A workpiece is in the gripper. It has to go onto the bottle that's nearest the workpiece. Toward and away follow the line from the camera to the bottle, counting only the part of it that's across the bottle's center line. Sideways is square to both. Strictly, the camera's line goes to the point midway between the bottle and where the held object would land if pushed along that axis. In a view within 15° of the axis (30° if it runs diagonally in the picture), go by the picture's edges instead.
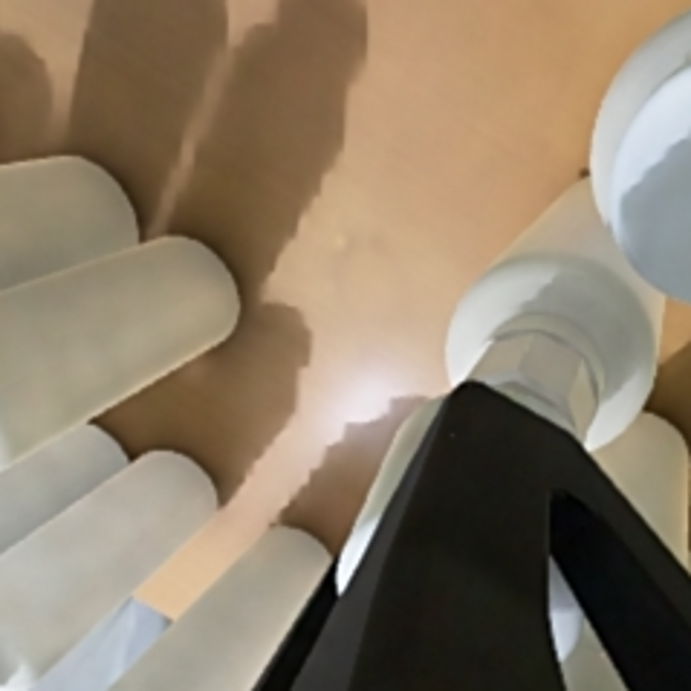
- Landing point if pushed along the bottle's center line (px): (512, 434)
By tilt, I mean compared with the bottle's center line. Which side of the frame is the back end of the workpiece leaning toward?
Right
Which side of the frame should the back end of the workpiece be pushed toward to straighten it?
Left
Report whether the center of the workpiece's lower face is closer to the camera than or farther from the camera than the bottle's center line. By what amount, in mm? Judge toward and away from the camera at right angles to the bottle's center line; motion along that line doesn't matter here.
Closer, 1 mm
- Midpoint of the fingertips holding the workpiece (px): (444, 497)
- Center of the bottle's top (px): (509, 437)
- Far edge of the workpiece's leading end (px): (455, 548)
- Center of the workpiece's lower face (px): (490, 478)
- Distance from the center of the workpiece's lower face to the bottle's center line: 1 mm
